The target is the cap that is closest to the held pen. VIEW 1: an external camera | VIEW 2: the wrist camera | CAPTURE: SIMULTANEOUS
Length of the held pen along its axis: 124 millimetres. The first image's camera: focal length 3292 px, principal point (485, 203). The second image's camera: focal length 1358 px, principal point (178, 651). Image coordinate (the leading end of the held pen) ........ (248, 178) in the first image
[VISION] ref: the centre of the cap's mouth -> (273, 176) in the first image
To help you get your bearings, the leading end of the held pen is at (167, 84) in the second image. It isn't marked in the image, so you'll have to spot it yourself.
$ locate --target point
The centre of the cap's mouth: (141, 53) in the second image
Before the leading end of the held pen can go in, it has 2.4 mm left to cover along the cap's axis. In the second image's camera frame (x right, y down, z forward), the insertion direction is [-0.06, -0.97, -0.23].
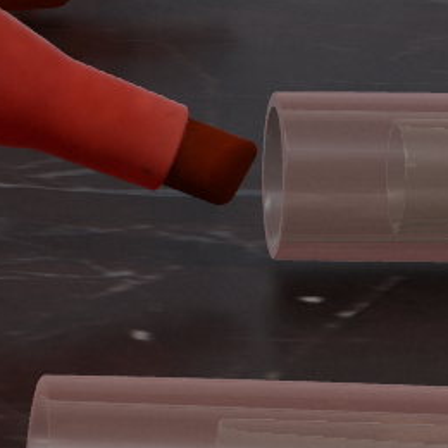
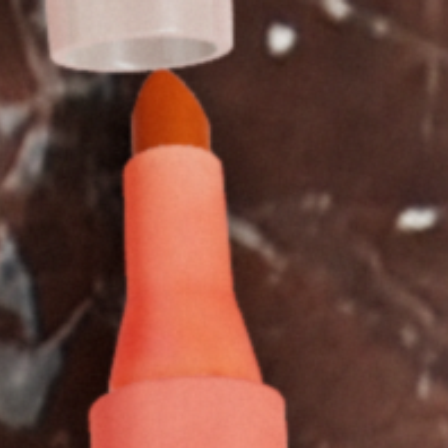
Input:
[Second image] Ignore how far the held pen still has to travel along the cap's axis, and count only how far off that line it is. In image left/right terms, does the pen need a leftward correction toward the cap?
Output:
Yes
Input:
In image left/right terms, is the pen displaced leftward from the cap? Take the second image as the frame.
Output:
No
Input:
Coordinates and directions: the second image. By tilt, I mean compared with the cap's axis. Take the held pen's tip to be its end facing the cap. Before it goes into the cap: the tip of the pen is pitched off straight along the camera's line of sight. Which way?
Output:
Away from the lens
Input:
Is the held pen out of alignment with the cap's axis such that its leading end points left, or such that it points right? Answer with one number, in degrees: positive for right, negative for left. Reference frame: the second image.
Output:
0
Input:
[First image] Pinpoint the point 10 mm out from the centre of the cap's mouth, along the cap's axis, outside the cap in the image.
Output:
(155, 175)
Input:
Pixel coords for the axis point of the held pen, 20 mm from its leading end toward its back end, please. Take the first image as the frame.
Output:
(25, 93)
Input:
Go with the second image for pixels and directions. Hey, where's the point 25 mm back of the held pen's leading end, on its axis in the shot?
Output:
(185, 391)
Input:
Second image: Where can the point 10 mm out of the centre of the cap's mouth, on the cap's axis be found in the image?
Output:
(150, 188)
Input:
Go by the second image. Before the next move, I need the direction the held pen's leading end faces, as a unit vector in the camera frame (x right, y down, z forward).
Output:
[-0.06, -0.99, 0.13]
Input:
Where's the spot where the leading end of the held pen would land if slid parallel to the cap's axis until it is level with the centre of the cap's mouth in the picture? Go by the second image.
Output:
(165, 51)
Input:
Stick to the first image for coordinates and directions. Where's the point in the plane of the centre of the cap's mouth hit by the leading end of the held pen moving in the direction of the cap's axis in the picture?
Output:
(275, 178)
